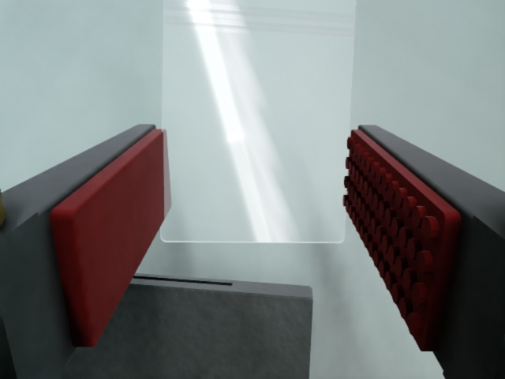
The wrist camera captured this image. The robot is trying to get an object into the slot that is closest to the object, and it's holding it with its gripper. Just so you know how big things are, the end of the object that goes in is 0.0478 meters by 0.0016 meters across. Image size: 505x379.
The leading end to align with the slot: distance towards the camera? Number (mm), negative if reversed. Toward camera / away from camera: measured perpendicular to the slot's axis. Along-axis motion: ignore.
-7

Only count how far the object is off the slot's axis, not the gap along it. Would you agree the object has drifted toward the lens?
Yes

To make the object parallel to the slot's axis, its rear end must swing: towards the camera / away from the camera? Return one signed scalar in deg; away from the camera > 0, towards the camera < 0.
0

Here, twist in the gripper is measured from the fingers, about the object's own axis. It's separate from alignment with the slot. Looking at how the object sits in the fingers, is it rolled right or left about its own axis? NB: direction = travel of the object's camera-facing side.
Right

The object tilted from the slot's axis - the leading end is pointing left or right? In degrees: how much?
1° right

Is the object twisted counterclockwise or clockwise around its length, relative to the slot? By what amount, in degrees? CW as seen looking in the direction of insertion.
14° counterclockwise

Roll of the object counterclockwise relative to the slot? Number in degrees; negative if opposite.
14

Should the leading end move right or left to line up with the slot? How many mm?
29 mm left
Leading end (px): (254, 242)
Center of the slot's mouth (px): (143, 277)
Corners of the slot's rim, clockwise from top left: (56, 272), (61, 270), (233, 283), (231, 285)
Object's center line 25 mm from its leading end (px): (257, 144)
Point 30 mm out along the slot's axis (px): (146, 166)
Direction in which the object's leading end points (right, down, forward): [-0.03, 1.00, 0.08]
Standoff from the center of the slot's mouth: 12 mm
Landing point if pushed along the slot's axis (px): (253, 286)
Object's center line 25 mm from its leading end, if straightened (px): (258, 144)
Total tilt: 1°
